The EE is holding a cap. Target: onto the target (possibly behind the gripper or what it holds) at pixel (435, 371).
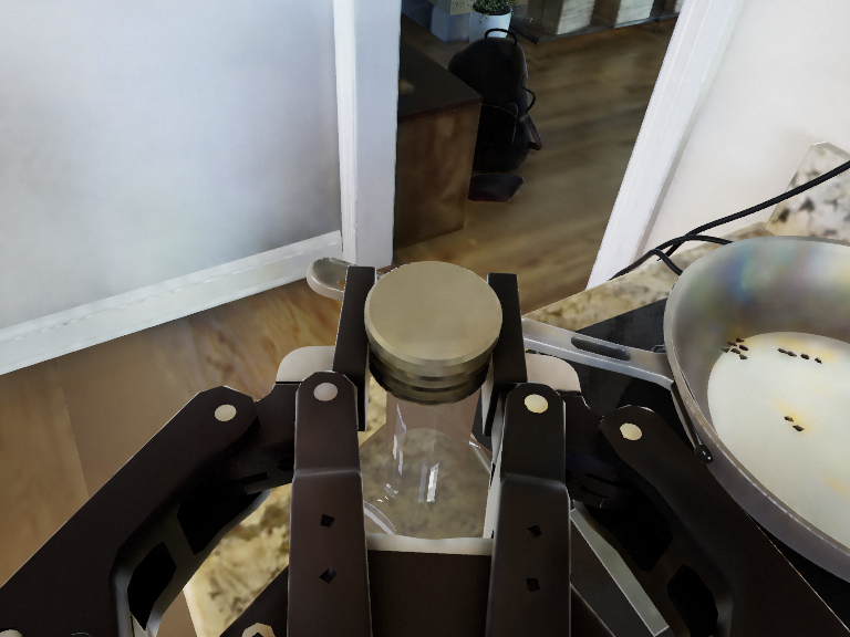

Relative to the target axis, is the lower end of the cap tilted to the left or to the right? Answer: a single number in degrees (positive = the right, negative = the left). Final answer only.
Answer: 0
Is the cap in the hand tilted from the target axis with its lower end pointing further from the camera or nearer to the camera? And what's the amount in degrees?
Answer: 5 degrees further
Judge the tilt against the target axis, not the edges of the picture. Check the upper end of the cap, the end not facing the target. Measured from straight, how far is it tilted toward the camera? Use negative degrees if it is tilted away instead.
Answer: 5°
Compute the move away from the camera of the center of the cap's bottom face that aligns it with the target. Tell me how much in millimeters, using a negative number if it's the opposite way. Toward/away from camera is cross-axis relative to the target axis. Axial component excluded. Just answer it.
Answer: 3.8
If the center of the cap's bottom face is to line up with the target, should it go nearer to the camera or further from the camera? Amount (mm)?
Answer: 3.8 mm further
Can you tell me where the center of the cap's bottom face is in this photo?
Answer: (429, 352)
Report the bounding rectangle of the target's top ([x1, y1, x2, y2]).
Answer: [387, 336, 482, 409]
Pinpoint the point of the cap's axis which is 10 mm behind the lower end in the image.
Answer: (432, 326)
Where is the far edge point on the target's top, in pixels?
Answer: (439, 336)
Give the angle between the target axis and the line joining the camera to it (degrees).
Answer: 40
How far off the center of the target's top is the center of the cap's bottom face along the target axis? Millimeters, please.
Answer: 11.4 mm
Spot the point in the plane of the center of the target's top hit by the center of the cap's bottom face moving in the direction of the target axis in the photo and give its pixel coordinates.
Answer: (426, 381)
